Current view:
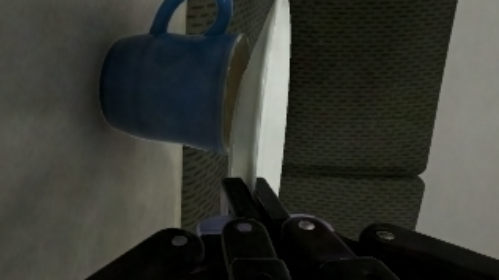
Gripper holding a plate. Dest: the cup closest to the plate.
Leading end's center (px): [241, 138]
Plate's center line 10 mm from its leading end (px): [262, 140]
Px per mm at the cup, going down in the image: 2.0
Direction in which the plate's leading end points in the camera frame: [-0.93, -0.08, 0.35]
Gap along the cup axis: 4.9 mm
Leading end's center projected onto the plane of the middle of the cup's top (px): [232, 137]
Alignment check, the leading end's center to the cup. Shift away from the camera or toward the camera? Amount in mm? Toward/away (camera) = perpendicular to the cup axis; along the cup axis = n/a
Can't tell exactly from this view: somewhere between 2.0 mm away and 20.0 mm away. I'd look again from closer, or from another side.
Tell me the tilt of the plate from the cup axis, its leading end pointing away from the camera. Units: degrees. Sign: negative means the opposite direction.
-1
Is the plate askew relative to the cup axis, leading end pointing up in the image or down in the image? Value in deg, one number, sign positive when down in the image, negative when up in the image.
1
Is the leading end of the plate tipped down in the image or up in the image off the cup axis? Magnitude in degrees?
1° down
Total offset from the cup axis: 22.0 mm
